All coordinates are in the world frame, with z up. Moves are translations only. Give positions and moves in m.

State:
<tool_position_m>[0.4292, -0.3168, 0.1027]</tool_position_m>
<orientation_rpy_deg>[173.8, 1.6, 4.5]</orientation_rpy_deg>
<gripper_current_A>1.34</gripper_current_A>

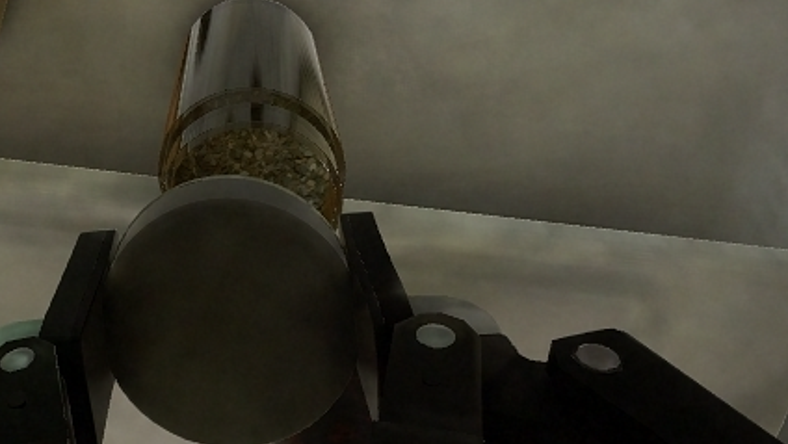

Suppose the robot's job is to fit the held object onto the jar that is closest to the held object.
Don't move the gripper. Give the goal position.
[0.4292, -0.3168, 0.1027]
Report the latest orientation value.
[173.8, 1.6, 4.5]
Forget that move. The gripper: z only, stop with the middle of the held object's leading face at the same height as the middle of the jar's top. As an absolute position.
[0.4292, -0.3168, 0.0775]
